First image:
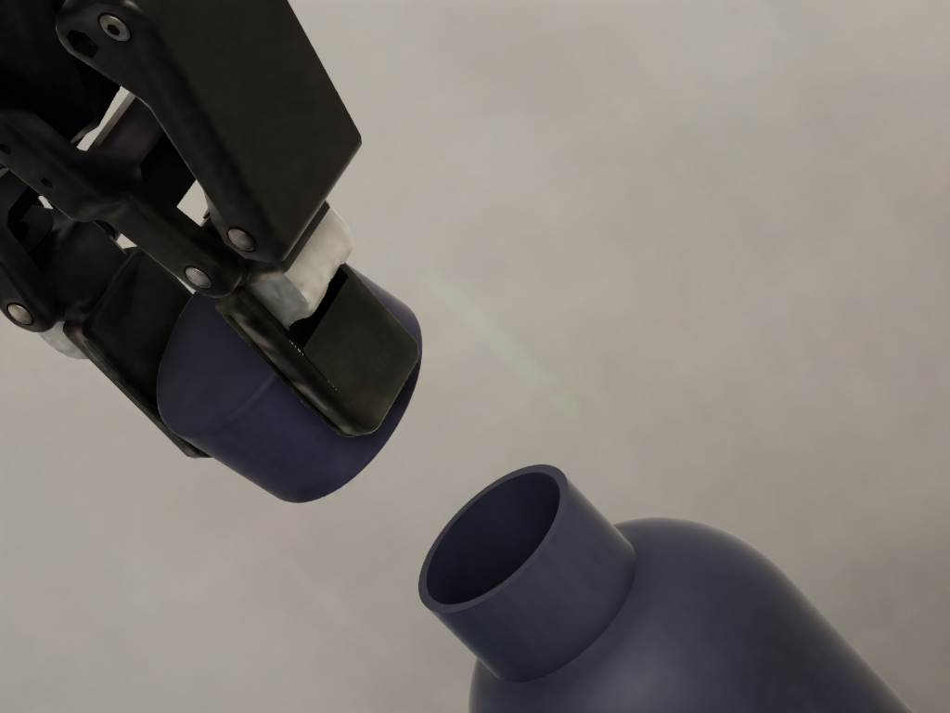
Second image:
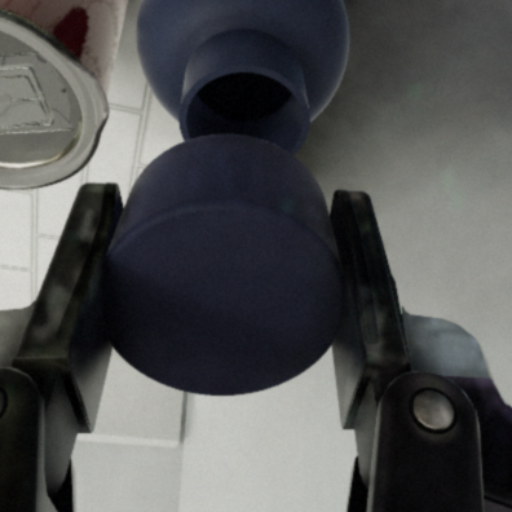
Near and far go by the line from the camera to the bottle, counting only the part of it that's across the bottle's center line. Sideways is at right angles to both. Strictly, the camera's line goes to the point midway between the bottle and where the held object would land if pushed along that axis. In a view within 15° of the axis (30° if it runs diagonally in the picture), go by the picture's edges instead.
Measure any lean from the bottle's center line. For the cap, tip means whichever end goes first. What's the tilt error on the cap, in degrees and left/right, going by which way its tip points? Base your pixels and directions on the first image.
11° right
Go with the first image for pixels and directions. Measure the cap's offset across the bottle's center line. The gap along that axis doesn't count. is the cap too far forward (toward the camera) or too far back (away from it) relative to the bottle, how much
too far forward, 5.9 mm
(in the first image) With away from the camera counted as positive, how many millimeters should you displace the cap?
5.9 mm
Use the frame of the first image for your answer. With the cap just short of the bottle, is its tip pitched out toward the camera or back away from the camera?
Back away from the camera
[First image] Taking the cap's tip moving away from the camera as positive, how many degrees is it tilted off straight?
8°
